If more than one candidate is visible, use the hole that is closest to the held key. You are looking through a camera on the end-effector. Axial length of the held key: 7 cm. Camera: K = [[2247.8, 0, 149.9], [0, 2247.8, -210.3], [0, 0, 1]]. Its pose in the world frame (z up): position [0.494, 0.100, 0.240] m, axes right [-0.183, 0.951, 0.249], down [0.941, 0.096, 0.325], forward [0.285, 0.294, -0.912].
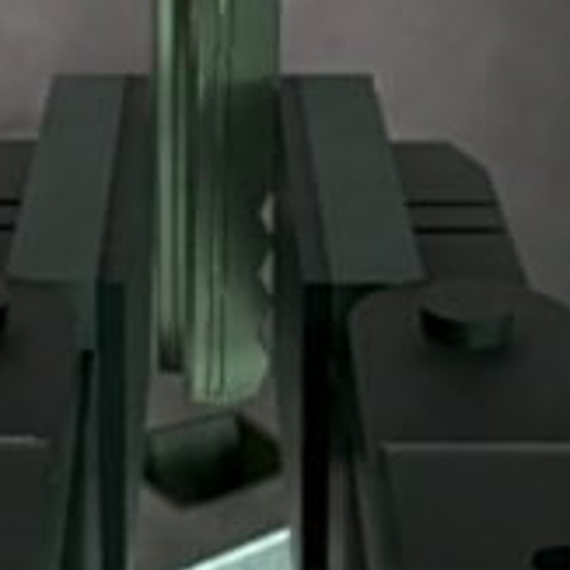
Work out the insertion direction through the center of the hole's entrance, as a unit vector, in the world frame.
[0.94, 0.34, 0.00]
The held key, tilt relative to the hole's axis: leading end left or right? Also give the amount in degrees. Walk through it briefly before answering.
Leading end at (205, 386)
30 mm back along its center line: (211, 27)
If it were straight, that would be at (146, 29)
The difference has a component of 64.5 px right
At about 14.51 px/mm, that's 64.5 / 14.51 = 4.4 mm
Its back end leans asin(4.4 / 30) = 8° that way, so its leading end points left
So: left, 8°
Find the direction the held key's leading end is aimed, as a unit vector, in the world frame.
[0.98, 0.20, -0.05]
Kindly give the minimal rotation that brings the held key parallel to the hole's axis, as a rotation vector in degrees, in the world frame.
[1, -3, 8]
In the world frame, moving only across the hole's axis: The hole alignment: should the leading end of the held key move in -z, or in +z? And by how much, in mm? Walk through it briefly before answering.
Move right ≈ -1.0 mm, along [-0.33, 0.93, 0.17]
Move away from the camera ≈ -2.2 mm, along [-0.06, 0.16, -0.99]
z: -1.0 × 0.17 + -2.2 × -0.99 = 2.0 mm
So: +z, 2.0 mm
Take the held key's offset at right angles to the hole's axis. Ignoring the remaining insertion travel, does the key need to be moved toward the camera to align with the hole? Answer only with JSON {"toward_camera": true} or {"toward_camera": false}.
{"toward_camera": true}
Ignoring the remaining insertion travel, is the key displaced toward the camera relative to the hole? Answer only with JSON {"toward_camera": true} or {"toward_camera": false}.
{"toward_camera": false}
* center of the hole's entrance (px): (204, 457)
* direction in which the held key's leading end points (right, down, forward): [0.00, 0.92, 0.38]
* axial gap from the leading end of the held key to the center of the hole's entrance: 4.5 mm
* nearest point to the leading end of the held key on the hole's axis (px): (196, 406)
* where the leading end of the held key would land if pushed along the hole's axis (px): (214, 435)
